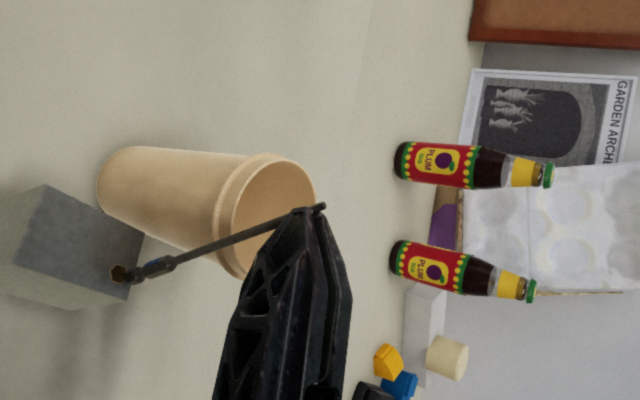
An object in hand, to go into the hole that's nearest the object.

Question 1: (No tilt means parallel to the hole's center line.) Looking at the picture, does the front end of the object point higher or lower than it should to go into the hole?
lower
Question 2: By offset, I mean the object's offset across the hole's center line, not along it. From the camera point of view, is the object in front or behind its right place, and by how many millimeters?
Behind, 4.0 mm
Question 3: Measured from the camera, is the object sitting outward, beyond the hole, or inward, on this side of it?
Outward
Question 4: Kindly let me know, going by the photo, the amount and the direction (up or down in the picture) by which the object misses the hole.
Down, 2.6 mm
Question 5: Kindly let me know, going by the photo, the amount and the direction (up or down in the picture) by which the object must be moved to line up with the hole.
Up, 2.6 mm
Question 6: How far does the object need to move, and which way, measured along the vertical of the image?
2.6 mm toward the top
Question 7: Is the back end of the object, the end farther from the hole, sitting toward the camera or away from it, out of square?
Toward the camera
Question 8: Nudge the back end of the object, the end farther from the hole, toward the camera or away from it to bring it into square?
Away from it
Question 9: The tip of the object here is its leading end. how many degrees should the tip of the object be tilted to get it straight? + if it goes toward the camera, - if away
+2°
